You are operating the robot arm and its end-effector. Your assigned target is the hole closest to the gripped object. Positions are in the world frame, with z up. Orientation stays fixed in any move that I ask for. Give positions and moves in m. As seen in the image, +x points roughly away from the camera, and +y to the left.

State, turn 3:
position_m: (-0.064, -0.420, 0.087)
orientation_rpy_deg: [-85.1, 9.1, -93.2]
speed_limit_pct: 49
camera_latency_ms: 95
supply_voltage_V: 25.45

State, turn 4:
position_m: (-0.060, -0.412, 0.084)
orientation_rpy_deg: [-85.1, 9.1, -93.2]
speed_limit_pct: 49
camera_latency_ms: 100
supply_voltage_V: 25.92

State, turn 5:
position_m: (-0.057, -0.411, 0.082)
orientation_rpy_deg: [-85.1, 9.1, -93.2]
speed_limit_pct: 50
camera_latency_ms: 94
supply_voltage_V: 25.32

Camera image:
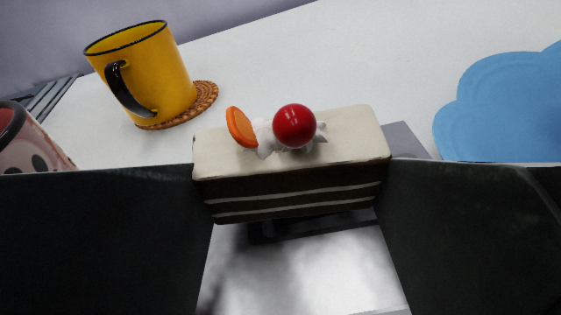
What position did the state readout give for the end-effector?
(-0.057, -0.411, 0.082)
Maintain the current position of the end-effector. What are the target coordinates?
(-0.057, -0.411, 0.082)
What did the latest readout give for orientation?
[-85.1, 9.1, -93.2]
